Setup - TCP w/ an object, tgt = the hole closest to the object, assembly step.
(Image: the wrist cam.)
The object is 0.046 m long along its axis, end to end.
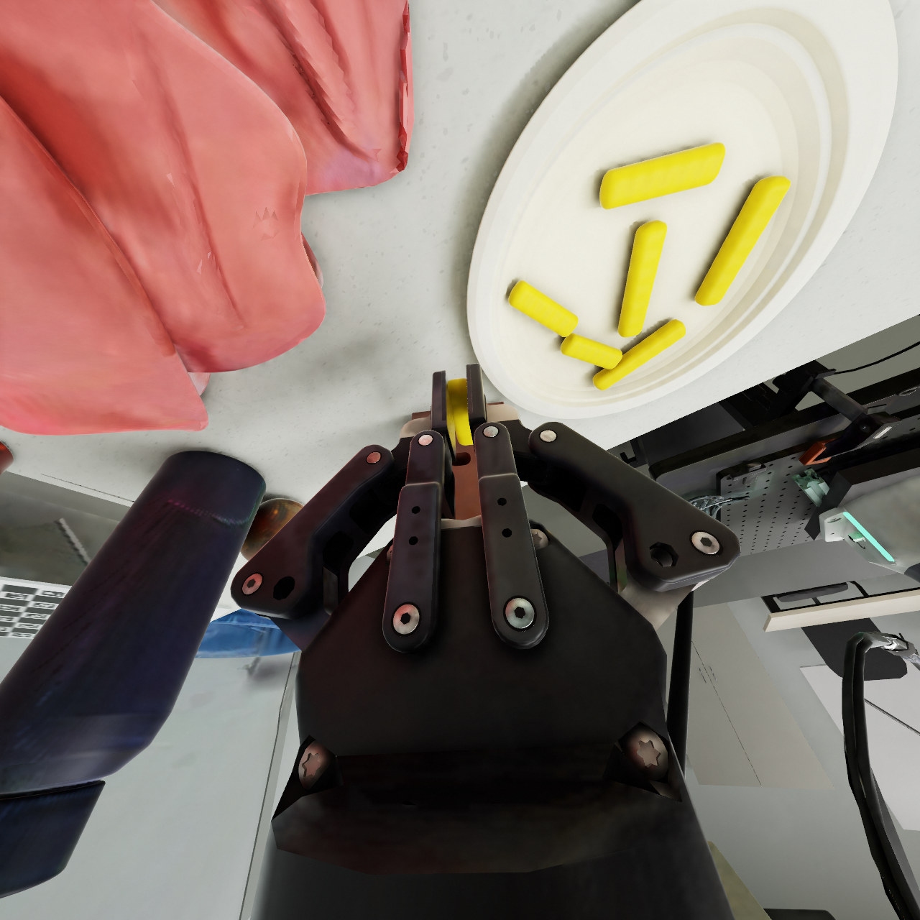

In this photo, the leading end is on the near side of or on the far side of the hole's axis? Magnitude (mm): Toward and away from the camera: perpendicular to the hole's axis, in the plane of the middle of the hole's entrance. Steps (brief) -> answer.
Leading end at (469, 440), hole at (460, 459)
Gap along the axis ≈ 17.4 mm
Pushed straight in, it lands at (472, 459)
Its miss has a component of 2.6 px to the near side
Scale that way ≈ 1.24 px/mm
Offset = 2.6 / 1.24 = 2.1 mm
=> near side, 2.1 mm
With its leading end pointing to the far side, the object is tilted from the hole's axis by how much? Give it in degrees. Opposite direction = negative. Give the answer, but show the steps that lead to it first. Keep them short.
Leading end at (469, 440)
30 mm back along its center line: (461, 406)
If it were straight, that would be at (461, 399)
The difference has a component of 5.9 px to the near side
At about 1.33 px/mm, that's 5.9 / 1.33 = 4.4 mm
Its tail end leans asin(4.4 / 30) = 8° that way, so its leading end points to the far side
=> 8
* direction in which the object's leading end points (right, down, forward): [0.14, 0.50, 0.86]
